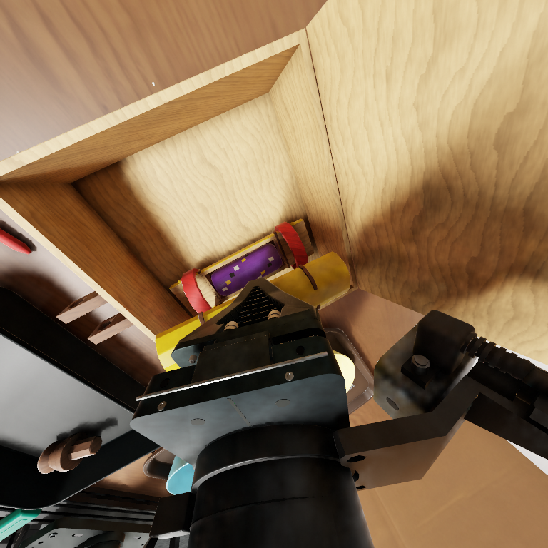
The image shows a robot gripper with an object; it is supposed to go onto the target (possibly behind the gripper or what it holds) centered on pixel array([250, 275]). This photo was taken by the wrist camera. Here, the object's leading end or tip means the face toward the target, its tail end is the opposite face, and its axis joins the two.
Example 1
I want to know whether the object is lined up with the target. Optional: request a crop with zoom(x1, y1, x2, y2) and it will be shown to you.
zoom(120, 170, 390, 440)
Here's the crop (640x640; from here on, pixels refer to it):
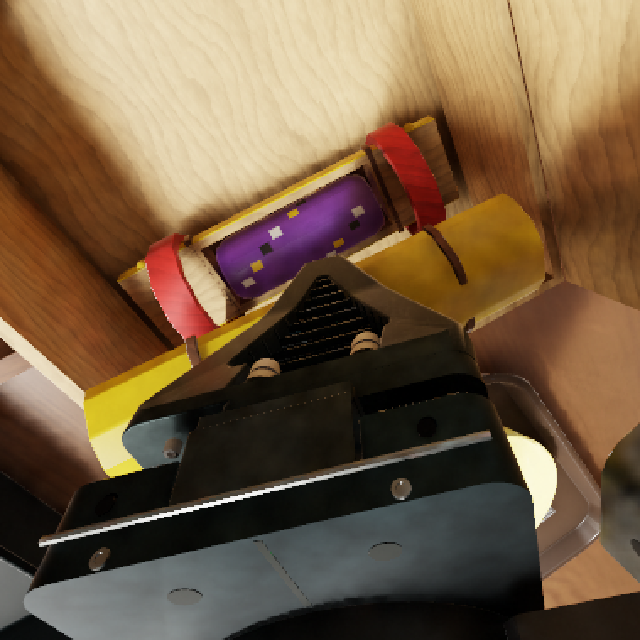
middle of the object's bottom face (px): [335, 327]
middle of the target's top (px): [308, 250]
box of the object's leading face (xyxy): [81, 188, 513, 473]
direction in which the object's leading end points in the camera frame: [-0.39, -0.40, 0.83]
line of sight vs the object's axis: 39.4°
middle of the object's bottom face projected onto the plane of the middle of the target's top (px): [313, 274]

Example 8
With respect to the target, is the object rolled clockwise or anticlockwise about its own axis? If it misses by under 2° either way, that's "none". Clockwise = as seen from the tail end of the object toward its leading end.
clockwise

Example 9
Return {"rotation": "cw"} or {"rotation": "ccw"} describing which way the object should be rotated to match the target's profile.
{"rotation": "ccw"}

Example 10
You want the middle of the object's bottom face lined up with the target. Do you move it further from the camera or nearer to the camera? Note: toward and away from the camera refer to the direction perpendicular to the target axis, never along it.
nearer

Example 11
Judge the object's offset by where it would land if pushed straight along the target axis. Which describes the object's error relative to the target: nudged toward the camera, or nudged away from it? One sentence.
It's nudged away from the camera.

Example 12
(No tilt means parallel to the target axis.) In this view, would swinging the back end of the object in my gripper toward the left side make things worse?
No
